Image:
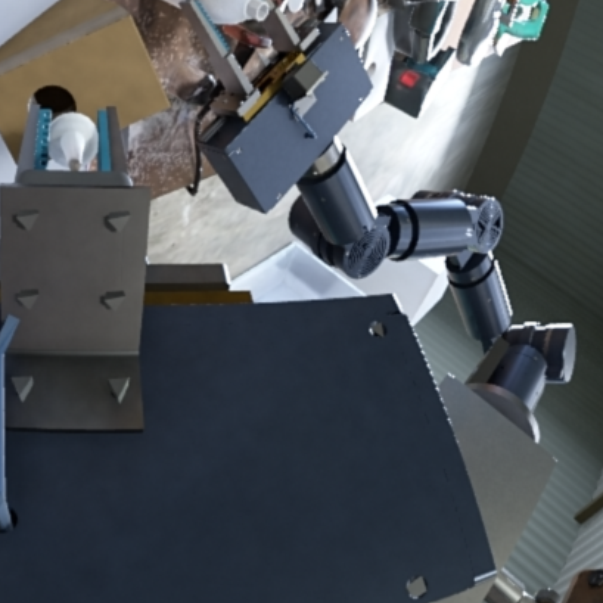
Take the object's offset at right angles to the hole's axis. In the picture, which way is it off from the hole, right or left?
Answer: right
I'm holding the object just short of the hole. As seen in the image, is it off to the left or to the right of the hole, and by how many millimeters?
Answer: To the right, 8.7 mm
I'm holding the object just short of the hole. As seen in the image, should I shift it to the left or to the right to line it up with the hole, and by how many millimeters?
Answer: To the left, 8.7 mm
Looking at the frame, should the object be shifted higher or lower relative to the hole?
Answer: Higher
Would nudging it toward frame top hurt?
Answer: No
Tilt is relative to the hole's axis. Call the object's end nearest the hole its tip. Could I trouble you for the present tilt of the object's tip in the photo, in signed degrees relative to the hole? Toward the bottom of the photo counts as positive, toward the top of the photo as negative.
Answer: +12°
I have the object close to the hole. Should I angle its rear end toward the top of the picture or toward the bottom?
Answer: Bottom
